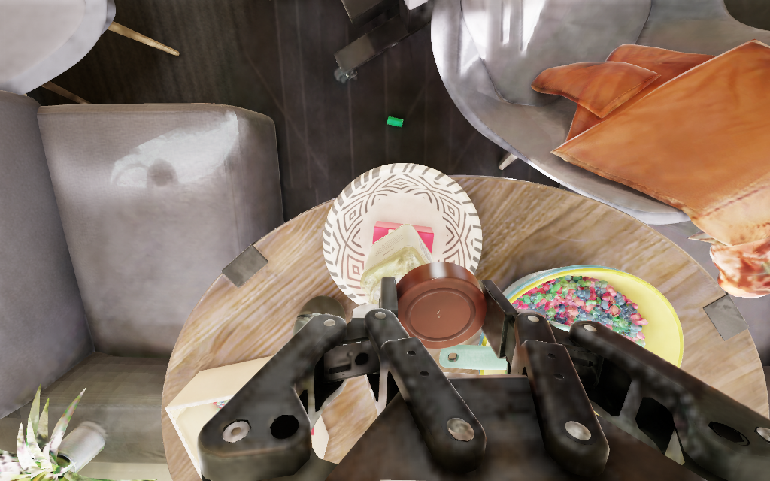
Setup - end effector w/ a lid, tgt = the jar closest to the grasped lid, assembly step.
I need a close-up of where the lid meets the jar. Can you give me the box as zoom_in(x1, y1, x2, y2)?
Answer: zoom_in(310, 190, 540, 420)
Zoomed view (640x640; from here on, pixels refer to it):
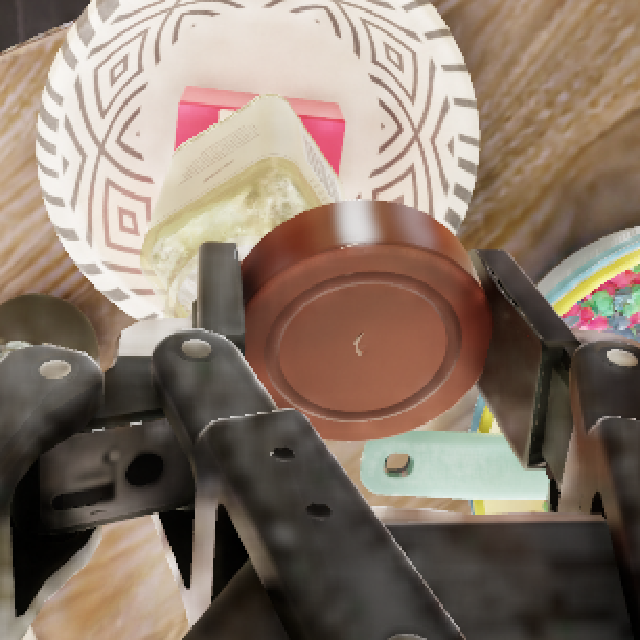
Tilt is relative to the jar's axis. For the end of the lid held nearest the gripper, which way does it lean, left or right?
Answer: right
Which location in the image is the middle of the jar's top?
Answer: (255, 322)
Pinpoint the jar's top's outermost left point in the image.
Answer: (163, 330)
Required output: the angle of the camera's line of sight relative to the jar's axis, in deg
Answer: 26
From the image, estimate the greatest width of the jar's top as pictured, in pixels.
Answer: 185
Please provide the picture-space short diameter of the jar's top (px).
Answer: 169
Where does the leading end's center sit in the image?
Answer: (351, 302)
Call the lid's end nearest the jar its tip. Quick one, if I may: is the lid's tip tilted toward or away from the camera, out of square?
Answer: Toward
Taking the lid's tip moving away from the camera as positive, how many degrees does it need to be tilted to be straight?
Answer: 15°
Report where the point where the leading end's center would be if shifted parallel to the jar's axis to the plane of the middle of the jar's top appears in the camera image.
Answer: (341, 260)
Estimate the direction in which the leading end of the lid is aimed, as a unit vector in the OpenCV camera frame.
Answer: [-0.01, -0.50, 0.87]
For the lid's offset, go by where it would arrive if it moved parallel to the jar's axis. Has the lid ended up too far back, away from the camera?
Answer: No
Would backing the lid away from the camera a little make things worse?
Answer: No
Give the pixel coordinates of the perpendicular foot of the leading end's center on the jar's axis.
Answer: (255, 370)
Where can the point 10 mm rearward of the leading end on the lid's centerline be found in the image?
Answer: (360, 340)
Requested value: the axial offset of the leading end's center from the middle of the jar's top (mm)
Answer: 19.5
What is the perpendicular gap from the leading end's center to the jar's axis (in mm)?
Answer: 22.3
